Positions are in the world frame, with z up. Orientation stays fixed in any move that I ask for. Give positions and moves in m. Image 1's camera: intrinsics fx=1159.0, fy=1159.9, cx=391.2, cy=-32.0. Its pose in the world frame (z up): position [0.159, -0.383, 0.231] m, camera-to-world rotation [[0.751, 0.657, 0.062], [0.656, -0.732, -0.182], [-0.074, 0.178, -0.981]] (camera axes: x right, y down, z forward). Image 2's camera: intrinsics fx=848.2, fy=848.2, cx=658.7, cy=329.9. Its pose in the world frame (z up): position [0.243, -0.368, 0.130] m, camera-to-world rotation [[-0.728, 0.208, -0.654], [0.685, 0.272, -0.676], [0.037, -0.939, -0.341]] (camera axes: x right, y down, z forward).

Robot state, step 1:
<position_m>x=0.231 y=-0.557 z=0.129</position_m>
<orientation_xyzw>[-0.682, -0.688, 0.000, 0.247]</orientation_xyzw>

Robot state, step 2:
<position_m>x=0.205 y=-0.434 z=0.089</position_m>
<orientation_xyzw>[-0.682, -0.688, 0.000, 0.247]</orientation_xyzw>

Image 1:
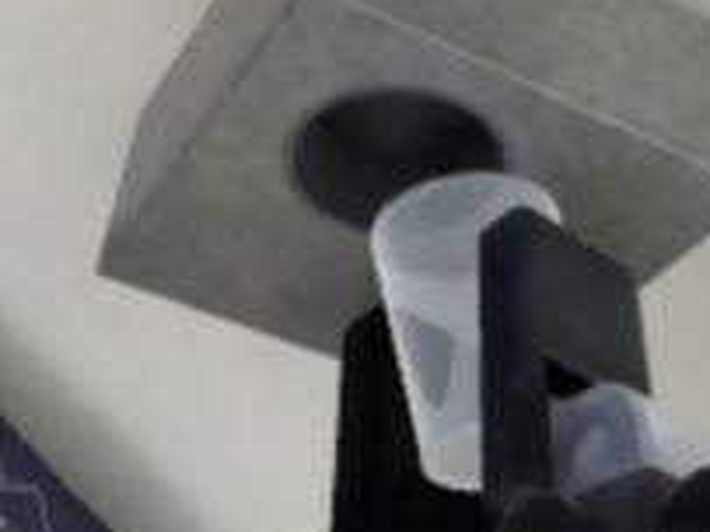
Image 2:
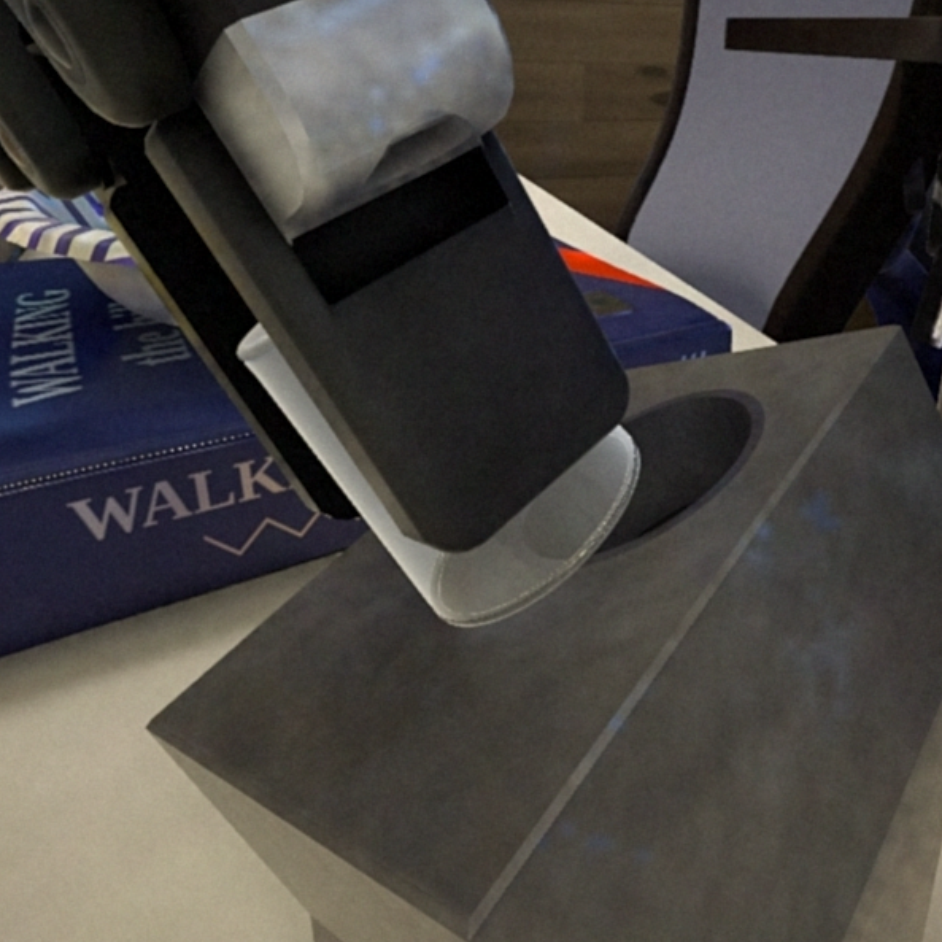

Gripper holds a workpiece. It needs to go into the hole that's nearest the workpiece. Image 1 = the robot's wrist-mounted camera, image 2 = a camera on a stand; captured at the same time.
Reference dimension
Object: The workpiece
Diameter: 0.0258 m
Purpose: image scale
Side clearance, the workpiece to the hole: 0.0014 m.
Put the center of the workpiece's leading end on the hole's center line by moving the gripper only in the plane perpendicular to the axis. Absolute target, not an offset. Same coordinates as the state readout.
x=0.193 y=-0.434 z=0.093
